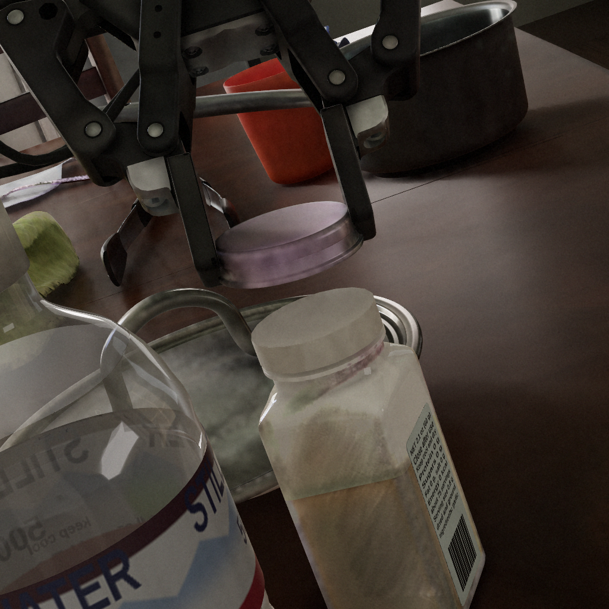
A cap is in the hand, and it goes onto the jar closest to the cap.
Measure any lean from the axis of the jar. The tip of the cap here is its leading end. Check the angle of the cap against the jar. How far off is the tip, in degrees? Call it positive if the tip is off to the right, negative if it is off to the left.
-3°
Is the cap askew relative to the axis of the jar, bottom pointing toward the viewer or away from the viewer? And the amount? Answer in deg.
0°
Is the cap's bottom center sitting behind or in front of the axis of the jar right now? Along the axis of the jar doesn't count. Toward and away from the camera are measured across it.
Behind
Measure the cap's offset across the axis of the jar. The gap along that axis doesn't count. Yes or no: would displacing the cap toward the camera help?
Yes
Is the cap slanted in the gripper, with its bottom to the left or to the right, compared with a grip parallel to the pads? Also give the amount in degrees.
1° right
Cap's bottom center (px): (291, 259)
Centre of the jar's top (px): (312, 316)
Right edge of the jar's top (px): (373, 294)
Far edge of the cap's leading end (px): (284, 240)
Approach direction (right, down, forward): [0.32, 0.89, 0.33]
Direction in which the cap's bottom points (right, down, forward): [0.27, 0.91, 0.32]
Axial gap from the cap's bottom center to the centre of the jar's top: 0.017 m
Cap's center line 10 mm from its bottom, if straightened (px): (280, 229)
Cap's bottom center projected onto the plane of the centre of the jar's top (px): (310, 311)
